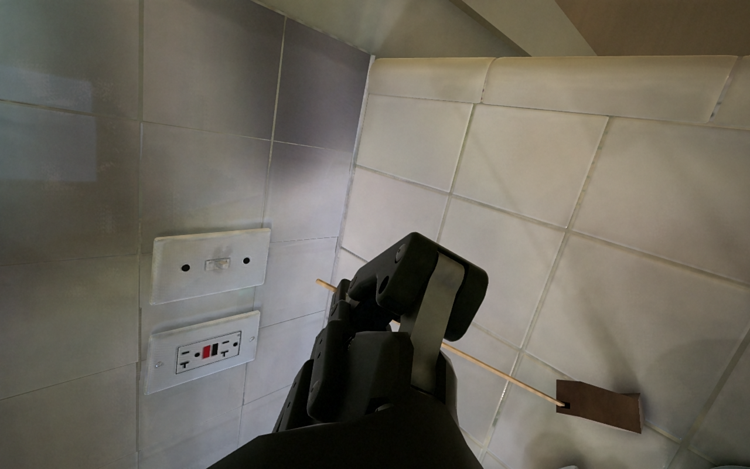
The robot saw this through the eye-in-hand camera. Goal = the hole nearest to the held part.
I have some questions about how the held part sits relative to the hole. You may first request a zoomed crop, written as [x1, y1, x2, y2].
[510, 340, 610, 440]
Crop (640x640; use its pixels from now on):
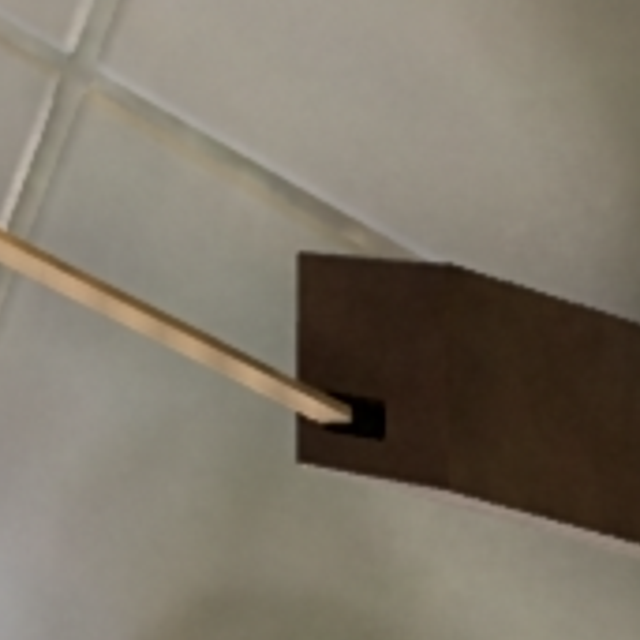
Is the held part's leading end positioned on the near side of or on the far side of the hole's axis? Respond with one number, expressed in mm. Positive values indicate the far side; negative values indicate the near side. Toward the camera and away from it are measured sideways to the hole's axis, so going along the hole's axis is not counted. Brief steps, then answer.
Leading end at (335, 415), hole at (353, 415)
Gap along the axis ≈ 2.5 mm
Pushed straight in, it lands at (353, 420)
Its miss has a component of 0.5 px to the near side
Scale that way ≈ 8.84 px/mm
Offset = 0.5 / 8.84 = 0.1 mm
Answer: -0.1
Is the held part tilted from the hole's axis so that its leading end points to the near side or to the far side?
near side
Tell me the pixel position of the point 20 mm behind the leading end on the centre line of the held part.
(182, 338)
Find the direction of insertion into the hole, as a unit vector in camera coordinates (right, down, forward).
[0.90, 0.35, 0.26]
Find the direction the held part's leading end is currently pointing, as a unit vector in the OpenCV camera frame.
[0.86, 0.48, 0.18]
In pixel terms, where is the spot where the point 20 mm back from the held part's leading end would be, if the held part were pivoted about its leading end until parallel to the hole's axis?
(182, 371)
